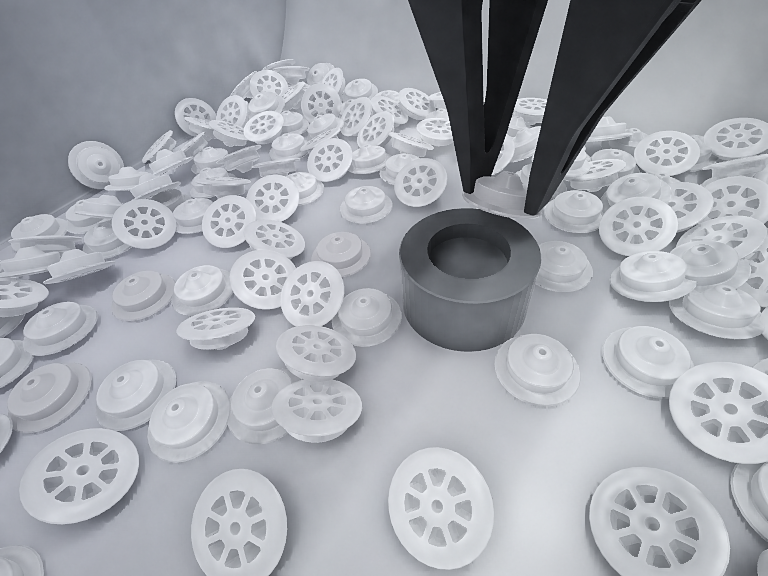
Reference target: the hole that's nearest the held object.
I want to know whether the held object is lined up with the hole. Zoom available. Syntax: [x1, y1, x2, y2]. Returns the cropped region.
[390, 60, 660, 330]
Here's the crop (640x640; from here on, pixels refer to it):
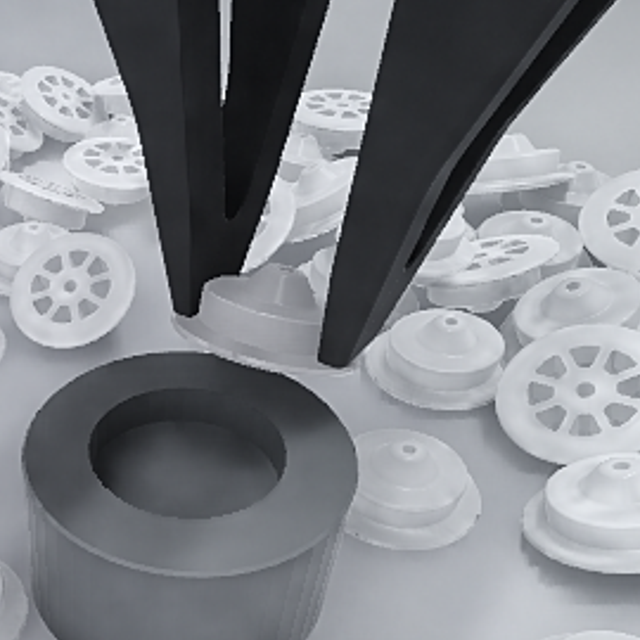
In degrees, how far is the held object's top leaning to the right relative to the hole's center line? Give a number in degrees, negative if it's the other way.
9
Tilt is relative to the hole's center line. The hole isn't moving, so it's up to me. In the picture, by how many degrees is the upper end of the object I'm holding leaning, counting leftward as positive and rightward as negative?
-9°
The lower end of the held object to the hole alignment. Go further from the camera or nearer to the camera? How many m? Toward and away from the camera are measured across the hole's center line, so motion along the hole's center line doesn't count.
0.0125 m nearer
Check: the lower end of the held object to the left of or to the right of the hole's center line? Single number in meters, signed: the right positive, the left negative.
0.0091
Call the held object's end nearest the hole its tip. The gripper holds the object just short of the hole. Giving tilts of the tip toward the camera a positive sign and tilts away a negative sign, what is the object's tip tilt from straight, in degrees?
+20°
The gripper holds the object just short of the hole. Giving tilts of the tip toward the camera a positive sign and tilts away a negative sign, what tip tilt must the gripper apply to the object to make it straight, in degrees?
-20°
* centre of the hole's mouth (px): [185, 448]
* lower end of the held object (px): [261, 345]
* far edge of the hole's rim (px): [195, 388]
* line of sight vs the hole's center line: 48°
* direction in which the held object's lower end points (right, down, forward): [-0.16, 0.85, 0.50]
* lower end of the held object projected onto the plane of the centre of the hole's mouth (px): [252, 402]
